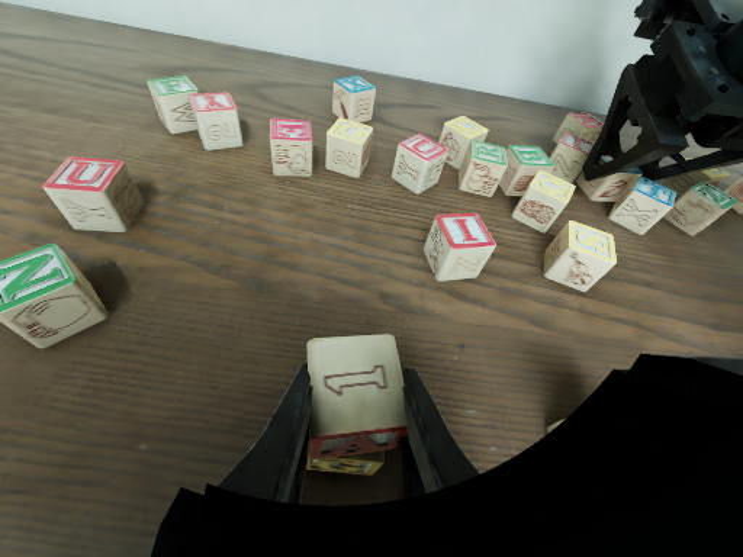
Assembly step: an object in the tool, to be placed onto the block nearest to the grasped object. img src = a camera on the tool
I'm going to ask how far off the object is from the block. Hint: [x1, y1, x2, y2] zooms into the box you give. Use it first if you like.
[250, 350, 430, 530]
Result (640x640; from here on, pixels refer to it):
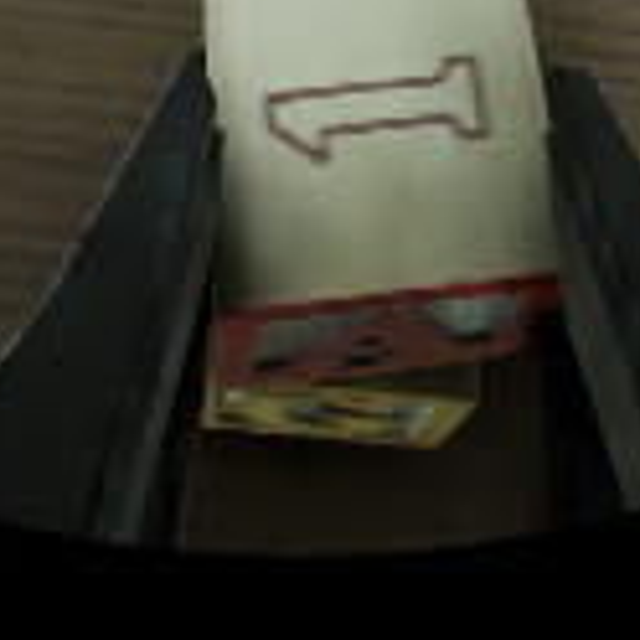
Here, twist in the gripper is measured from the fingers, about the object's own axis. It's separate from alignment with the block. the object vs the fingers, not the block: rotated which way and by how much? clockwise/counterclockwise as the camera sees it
counterclockwise, 8.9°
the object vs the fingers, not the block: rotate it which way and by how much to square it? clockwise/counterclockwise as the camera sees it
clockwise, 8.9°
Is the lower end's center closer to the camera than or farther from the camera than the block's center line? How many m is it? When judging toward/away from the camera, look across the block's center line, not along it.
farther, 0.0007 m
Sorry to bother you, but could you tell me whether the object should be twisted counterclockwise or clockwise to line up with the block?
Clockwise
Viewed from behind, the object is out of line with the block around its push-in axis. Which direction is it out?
Counterclockwise
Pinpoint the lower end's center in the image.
(353, 215)
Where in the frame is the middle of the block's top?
(347, 227)
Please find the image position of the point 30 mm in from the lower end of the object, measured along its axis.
(385, 105)
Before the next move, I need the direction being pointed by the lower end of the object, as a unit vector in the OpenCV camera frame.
[-0.15, 0.62, 0.77]
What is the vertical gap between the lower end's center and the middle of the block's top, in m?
0.0020 m
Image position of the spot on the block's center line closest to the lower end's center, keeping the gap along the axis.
(348, 222)
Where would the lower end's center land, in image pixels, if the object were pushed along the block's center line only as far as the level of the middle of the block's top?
(351, 221)
